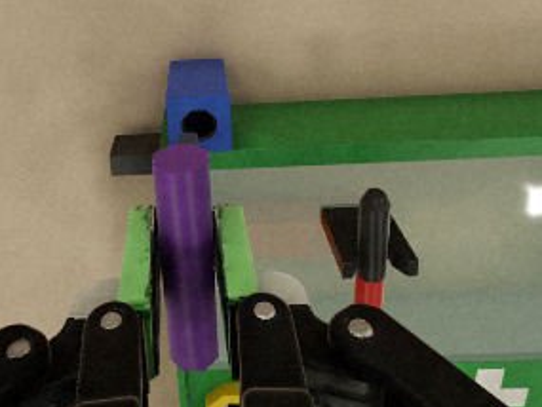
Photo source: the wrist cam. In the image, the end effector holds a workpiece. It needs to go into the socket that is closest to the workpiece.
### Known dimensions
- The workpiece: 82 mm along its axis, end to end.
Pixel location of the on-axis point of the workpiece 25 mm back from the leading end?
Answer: [188, 170]
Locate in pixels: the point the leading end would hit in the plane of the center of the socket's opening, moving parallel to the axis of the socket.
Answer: [188, 130]
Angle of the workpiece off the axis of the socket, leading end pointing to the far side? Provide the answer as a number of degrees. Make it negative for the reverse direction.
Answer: 0
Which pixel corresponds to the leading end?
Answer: [188, 138]
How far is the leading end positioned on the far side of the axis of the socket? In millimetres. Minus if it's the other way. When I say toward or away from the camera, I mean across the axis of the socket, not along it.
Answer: 2.5
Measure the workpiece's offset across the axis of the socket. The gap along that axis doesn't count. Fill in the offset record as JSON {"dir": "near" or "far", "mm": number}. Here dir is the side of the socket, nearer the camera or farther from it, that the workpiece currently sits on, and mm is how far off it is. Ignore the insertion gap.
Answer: {"dir": "far", "mm": 2.5}
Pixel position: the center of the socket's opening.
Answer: [199, 125]
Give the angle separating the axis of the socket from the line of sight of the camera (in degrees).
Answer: 27
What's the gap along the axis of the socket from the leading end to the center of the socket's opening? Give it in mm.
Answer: 7.4 mm
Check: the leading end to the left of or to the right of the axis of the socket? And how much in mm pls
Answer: 4.8 mm left
